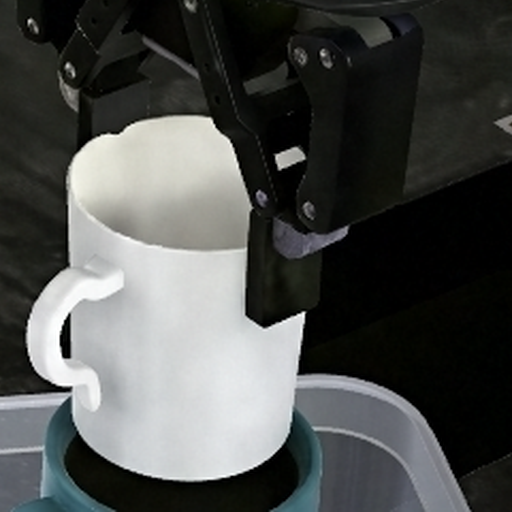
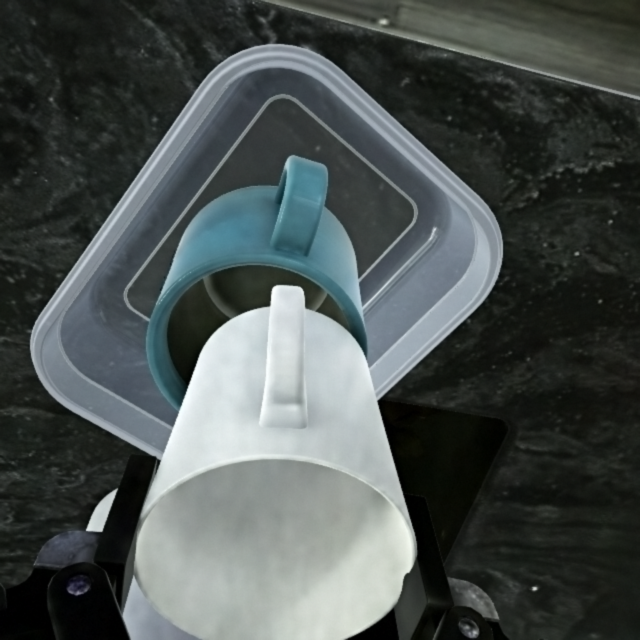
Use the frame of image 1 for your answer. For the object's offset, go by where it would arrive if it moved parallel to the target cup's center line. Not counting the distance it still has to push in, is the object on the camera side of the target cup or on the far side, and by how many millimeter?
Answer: On the far side, 14 mm.
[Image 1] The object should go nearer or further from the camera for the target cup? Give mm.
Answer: Nearer, 14 mm.
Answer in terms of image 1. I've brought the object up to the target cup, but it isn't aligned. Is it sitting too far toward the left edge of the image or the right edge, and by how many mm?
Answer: The left edge, 1 mm
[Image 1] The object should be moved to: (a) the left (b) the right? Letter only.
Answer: b
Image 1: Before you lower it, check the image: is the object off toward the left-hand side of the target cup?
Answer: Yes
